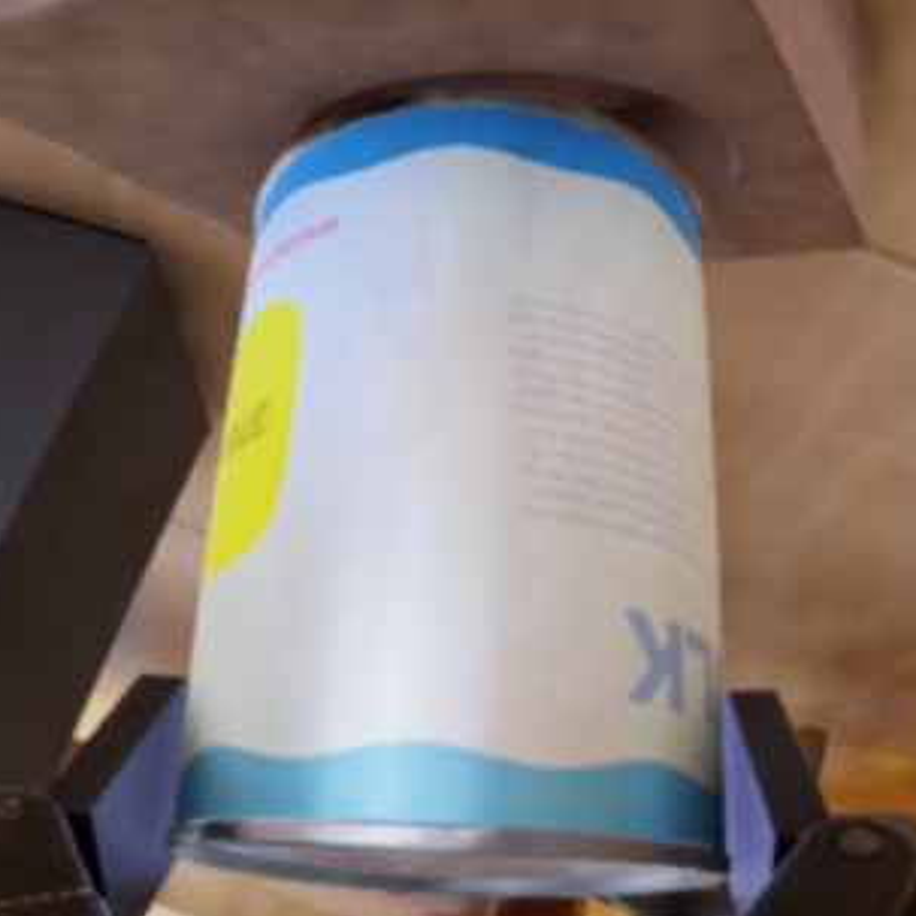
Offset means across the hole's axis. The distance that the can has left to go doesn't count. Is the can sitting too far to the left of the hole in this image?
Yes
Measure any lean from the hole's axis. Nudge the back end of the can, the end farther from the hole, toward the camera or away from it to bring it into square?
Away from it
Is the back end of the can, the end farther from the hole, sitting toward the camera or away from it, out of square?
Toward the camera
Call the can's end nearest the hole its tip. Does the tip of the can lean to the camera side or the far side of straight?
It leans to the far side, by 17°.
